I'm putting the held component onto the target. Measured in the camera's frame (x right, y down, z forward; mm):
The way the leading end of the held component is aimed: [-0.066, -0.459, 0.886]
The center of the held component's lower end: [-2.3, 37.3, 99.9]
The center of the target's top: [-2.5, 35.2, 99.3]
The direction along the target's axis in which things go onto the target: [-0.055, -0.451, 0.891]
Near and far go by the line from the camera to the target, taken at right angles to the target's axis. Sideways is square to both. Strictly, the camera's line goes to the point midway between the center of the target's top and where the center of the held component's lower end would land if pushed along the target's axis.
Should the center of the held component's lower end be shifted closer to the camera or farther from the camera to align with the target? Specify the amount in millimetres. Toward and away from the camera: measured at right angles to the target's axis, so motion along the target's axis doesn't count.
Closer, 2 mm

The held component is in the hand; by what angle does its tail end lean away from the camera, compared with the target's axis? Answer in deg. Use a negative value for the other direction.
+0.5

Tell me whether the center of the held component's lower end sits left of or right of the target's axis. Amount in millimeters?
0 mm

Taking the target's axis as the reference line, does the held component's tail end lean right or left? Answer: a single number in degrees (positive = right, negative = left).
+0.6
